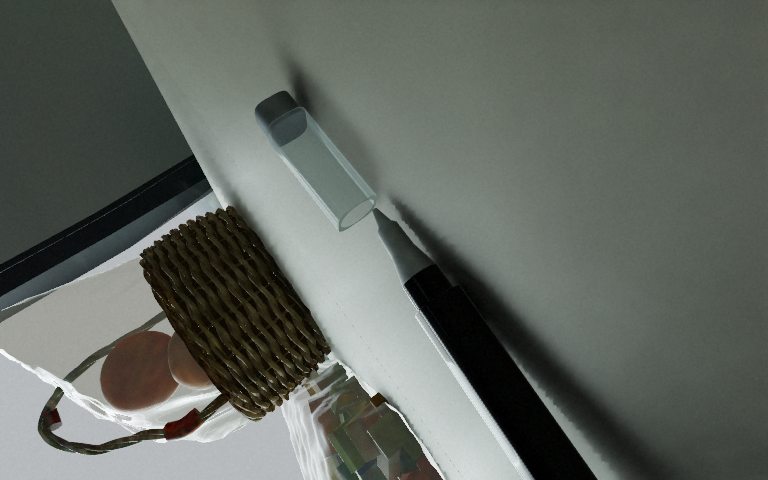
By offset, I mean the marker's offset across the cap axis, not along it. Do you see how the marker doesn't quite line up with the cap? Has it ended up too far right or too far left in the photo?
It's ended up too far right.
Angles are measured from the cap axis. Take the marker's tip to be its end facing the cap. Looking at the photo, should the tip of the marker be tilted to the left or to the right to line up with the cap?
To the left.
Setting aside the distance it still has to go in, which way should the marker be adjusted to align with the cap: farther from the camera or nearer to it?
Farther
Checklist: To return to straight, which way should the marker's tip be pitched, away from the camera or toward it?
The tip should be pitched 2° toward the camera.
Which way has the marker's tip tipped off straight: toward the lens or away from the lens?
Away from the lens, by 2°.
